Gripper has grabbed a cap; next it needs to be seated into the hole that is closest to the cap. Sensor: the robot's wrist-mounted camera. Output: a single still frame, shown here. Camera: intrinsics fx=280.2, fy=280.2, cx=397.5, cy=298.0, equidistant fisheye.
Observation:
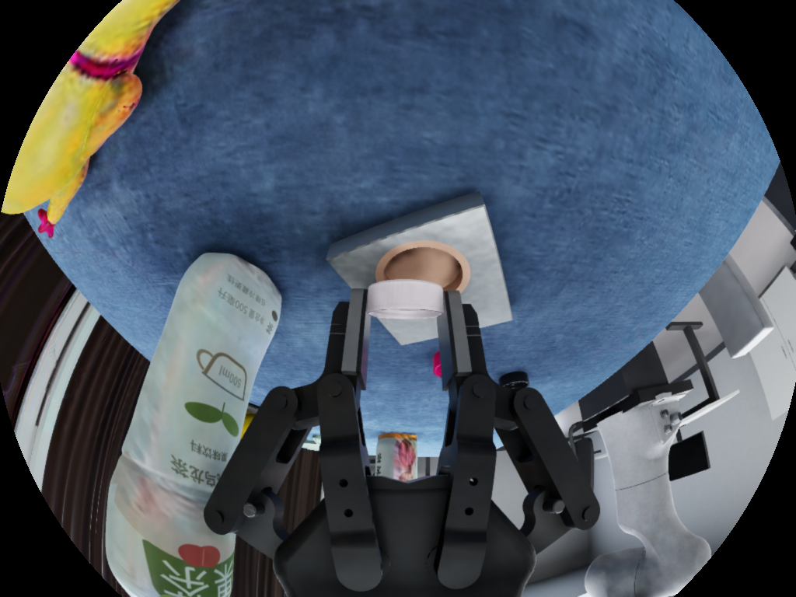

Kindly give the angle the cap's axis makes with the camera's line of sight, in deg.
77
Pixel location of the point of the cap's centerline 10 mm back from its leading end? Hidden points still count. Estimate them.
(405, 311)
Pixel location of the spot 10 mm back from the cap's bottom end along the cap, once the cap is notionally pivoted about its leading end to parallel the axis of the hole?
(404, 306)
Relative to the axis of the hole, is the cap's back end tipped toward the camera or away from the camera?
Away
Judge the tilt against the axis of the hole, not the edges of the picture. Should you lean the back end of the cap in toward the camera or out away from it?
toward
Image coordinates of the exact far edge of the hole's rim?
(422, 302)
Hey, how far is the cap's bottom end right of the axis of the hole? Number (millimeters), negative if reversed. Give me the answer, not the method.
-8
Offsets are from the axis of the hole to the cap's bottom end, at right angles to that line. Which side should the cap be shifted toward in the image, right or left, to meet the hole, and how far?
Right, 8 mm
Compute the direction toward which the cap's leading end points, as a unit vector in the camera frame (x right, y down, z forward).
[0.01, -0.98, 0.19]
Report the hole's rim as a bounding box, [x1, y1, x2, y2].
[383, 247, 462, 302]
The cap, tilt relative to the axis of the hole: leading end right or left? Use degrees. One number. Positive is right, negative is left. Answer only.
0
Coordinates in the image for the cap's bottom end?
(405, 287)
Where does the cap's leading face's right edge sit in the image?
(442, 287)
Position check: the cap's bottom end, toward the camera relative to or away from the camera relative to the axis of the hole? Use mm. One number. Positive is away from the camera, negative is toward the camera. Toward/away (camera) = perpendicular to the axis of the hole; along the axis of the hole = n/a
-3
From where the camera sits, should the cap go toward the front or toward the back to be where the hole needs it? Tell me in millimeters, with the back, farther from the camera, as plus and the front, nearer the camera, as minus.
+3 mm
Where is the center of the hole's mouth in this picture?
(423, 277)
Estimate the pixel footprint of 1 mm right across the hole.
2.2
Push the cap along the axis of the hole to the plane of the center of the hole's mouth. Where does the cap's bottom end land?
(405, 272)
